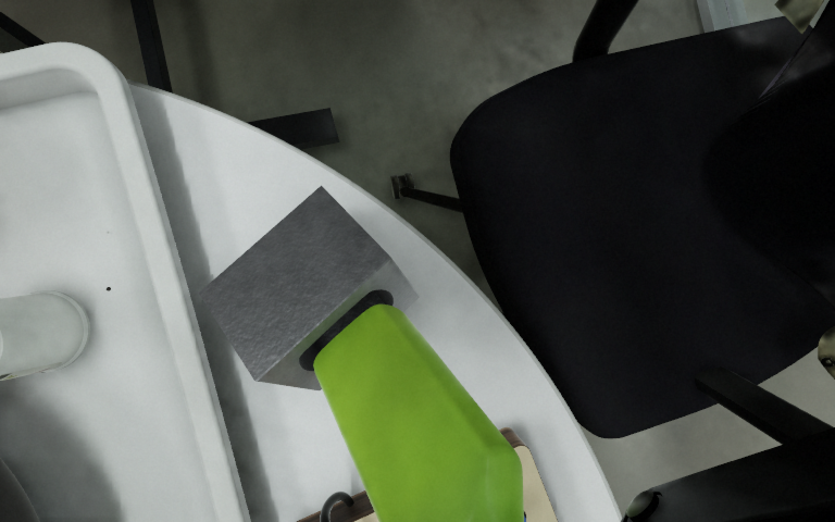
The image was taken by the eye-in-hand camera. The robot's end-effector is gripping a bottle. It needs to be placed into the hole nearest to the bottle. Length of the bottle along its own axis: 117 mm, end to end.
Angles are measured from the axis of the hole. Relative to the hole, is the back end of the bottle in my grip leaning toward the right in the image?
No

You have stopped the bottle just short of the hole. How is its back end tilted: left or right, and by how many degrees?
Left, 5.4°

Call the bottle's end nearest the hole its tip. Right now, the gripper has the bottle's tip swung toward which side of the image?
Right

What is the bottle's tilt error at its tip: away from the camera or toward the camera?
The tip is off by 26.1° away from the camera.

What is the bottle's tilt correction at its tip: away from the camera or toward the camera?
The tip needs 26.1° toward the camera.

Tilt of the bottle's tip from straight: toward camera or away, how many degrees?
Away, 26.1°
